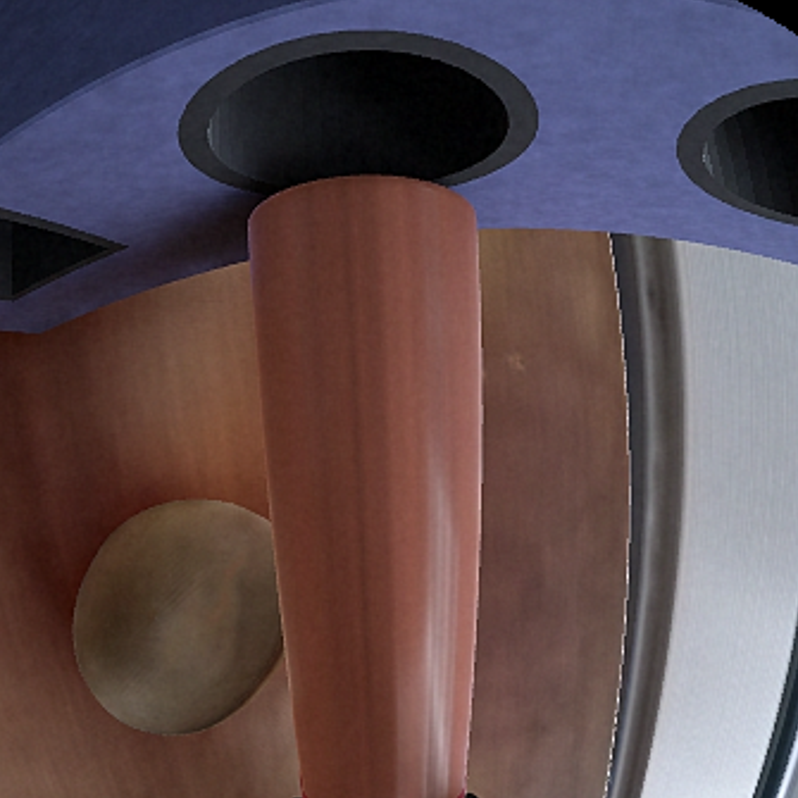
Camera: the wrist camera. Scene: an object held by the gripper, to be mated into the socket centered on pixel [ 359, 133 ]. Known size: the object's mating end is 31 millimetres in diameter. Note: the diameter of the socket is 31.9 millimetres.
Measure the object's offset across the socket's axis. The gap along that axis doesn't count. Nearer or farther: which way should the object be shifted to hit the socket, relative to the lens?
Nearer
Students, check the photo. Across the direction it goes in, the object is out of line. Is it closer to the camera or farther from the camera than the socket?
Farther
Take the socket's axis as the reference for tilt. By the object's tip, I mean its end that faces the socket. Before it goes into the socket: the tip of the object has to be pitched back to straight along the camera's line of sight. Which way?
Away from the lens
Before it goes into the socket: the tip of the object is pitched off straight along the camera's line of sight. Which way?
Toward the lens
